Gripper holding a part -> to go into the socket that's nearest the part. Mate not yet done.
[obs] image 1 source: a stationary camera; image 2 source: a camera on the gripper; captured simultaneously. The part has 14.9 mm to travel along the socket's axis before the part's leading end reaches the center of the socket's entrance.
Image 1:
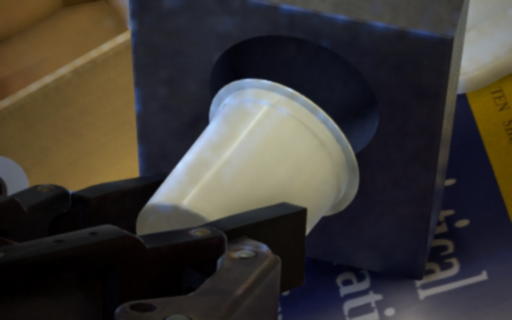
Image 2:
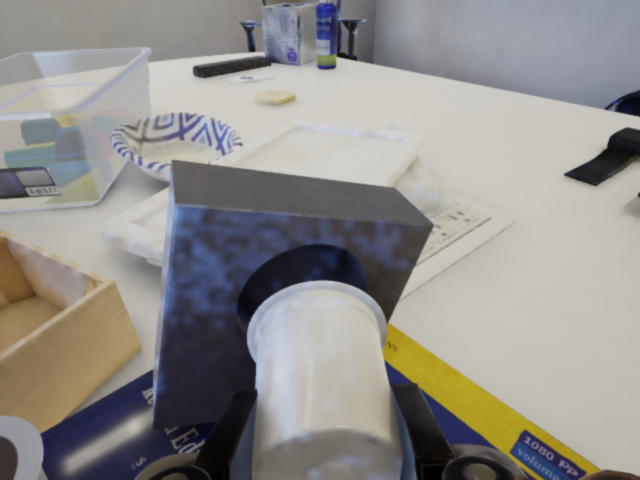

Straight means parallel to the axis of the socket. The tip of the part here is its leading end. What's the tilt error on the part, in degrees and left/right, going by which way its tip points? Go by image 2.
13.2° right
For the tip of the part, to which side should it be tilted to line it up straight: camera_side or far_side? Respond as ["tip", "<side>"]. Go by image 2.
["tip", "camera_side"]
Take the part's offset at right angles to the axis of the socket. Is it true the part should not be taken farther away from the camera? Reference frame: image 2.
Yes
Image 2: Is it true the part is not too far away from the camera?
No
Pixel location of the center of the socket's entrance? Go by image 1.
(293, 101)
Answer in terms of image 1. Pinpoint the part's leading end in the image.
(283, 148)
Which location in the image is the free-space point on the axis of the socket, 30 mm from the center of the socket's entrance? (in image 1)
(266, 178)
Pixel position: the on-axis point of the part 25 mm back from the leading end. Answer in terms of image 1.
(237, 206)
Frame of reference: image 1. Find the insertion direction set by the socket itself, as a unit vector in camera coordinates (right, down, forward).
[0.26, -0.71, 0.66]
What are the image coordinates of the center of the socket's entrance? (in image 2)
(304, 300)
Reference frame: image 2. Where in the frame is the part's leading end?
(317, 337)
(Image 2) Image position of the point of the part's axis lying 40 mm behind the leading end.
(327, 451)
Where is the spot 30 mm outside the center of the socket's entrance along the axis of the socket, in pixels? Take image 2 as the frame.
(333, 366)
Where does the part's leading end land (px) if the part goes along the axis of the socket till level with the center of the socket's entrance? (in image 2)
(305, 308)
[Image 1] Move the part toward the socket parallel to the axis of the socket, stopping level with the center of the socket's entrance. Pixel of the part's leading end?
(296, 111)
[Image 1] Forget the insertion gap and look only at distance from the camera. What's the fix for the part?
Move it toward the camera.
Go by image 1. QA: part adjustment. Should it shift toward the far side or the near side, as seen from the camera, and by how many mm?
Near side, 3 mm
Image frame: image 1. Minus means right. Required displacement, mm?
2 mm
